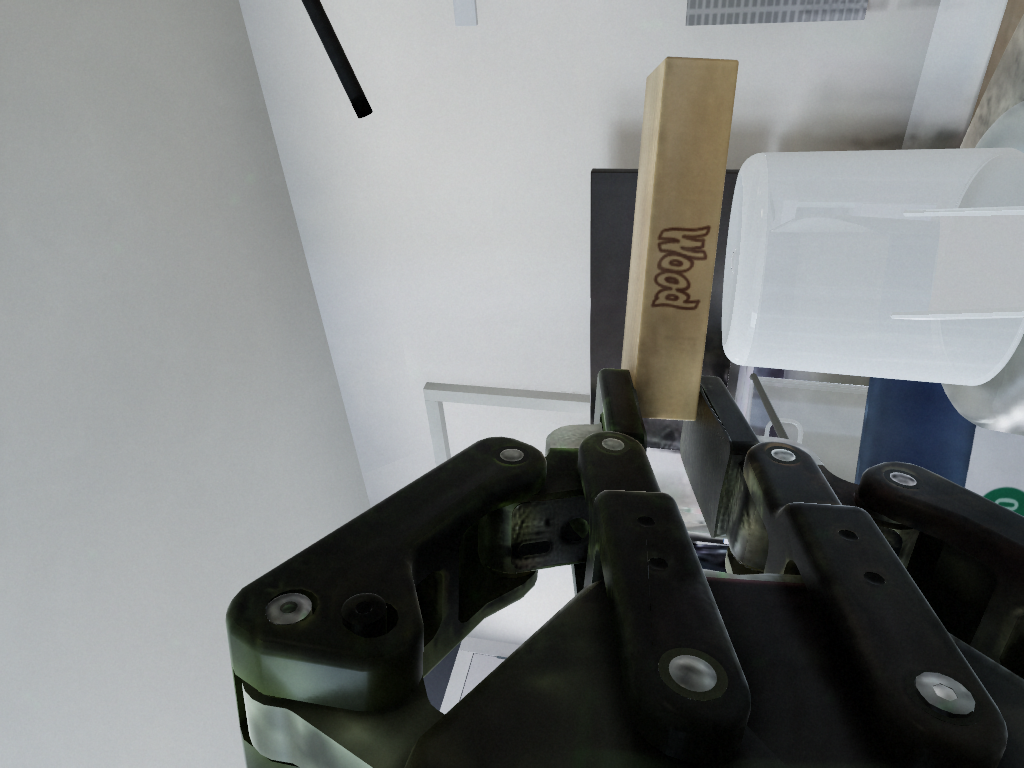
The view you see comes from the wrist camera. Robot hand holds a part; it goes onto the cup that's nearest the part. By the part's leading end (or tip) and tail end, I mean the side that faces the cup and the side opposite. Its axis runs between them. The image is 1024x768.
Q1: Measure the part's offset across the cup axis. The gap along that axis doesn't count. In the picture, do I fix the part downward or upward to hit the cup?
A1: Fix it downward in the picture.
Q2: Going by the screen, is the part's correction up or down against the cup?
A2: The correction is down on the screen.
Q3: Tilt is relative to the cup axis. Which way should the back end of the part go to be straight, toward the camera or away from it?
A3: Away from the camera, by 11°.
